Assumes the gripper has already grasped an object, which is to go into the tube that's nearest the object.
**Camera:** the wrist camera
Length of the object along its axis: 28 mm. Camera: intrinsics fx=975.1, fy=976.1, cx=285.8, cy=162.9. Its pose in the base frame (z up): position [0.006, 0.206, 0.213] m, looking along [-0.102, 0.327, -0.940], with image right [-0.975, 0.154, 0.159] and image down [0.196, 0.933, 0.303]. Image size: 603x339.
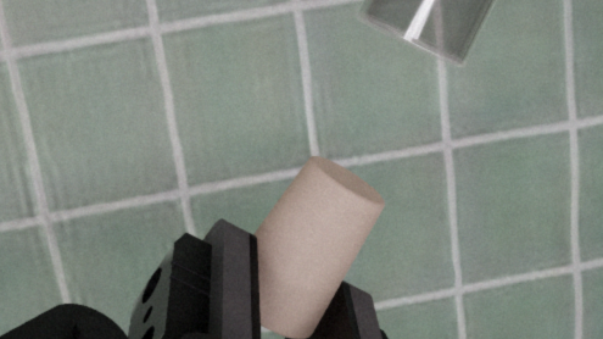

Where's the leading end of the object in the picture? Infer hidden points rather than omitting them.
(348, 179)

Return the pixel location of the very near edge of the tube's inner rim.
(407, 44)

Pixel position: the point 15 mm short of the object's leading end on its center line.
(303, 249)

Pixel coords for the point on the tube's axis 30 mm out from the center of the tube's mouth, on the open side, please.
(331, 204)

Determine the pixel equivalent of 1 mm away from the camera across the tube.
0.3

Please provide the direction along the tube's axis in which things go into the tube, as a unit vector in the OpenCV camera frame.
[0.41, -0.89, -0.20]

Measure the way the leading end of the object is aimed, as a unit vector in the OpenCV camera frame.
[0.52, -0.83, -0.21]

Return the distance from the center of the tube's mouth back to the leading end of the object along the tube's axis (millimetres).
26

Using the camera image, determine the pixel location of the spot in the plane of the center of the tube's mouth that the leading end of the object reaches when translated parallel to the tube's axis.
(413, 43)

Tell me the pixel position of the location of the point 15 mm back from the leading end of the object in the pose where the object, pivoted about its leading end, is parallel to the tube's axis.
(312, 254)

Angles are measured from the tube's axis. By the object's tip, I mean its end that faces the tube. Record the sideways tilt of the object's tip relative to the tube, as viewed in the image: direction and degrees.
Right, 7°

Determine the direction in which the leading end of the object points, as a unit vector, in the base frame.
[-0.65, -0.76, 0.03]

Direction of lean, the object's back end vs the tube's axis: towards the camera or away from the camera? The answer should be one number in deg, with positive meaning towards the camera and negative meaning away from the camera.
0

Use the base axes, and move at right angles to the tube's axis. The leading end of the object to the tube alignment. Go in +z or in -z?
+z

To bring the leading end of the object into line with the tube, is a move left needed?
Yes

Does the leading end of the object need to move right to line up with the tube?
No

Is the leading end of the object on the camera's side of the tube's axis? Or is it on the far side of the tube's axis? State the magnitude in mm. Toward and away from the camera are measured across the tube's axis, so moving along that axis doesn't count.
Unclear from this view: probably between 12 mm to the camera's side and 8 mm to the far side. A closer look or another angle would help.

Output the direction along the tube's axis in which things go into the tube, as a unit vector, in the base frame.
[-0.56, -0.83, -0.01]

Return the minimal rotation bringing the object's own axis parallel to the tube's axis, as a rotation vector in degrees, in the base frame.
[2, -2, 7]
